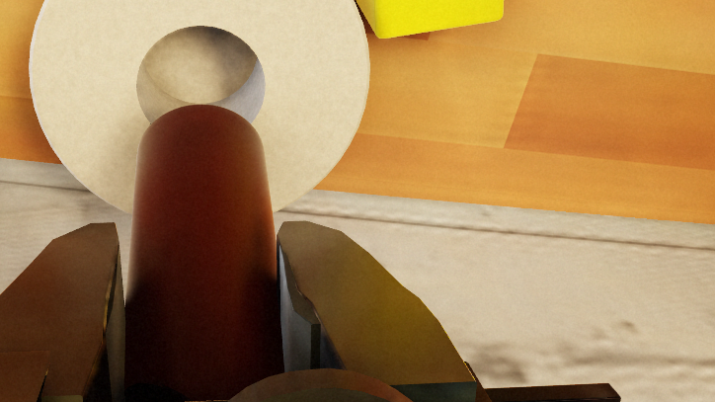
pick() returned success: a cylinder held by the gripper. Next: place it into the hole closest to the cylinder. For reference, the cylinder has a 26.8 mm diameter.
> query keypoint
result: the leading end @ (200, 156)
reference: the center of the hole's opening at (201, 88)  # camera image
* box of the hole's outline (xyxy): [136, 26, 265, 145]
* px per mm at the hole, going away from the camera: 4.1
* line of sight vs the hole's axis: 23°
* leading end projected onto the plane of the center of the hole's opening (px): (200, 116)
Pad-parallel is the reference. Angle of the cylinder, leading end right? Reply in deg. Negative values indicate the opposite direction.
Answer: 0
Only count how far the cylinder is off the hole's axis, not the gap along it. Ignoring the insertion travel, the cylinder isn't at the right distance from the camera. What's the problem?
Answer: It's too far from the camera.
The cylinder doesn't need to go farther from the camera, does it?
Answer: No, it doesn't.
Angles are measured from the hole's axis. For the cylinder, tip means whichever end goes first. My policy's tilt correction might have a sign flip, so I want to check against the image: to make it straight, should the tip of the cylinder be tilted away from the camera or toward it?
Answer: The tip should be tilted away from the camera.
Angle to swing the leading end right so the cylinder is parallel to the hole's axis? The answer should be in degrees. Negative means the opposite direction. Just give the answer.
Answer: 0
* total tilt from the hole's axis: 8°
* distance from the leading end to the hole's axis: 7.1 mm
